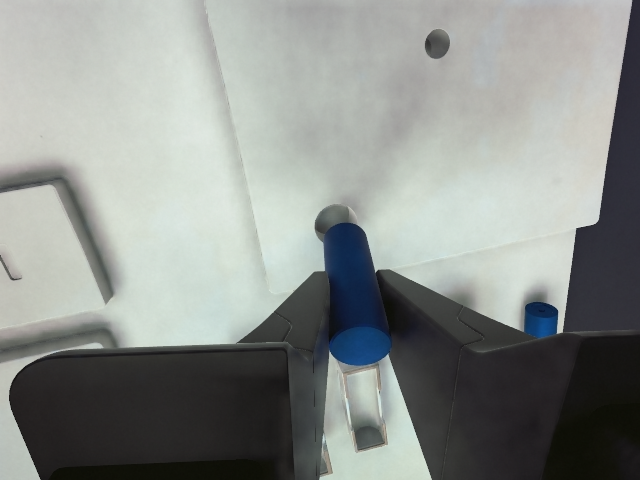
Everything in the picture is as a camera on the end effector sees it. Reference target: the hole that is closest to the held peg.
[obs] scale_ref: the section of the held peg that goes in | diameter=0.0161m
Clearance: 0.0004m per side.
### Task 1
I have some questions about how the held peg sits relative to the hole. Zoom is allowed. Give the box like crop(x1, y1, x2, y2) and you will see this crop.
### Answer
crop(260, 140, 490, 370)
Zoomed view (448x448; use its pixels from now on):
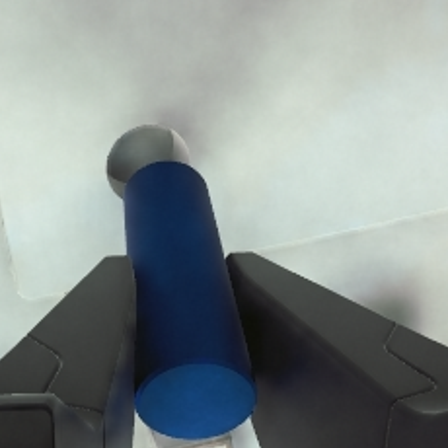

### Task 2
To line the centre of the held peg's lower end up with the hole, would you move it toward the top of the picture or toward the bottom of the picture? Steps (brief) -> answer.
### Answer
Leading end at [165, 195], hole at [148, 166]
Gap along the axis ≈ 12.7 mm
Pushed straight in, it lands at [151, 173]
Its miss has a component of 8.0 px toward the bottom of the picture
Scale that way ≈ 4.67 px/mm
Offset = 8.0 / 4.67 = 1.7 mm
Final answer: Up

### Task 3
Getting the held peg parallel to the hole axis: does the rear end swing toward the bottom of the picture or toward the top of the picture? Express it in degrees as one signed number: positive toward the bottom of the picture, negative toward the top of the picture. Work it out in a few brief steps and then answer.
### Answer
Leading end at [165, 195]
30 mm back along its center line: [182, 303]
If it were straight, that would be at [213, 266]
The difference has a component of 38.1 px toward the bottom of the picture
At about 5.98 px/mm, that's 38.1 / 5.98 = 6.4 mm
Its rear end leans asin(6.4 / 30) = 12° that way, so its leading end points toward the top of the picture
Final answer: -12
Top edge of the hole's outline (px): [149, 124]
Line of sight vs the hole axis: 22°
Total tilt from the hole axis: 15°
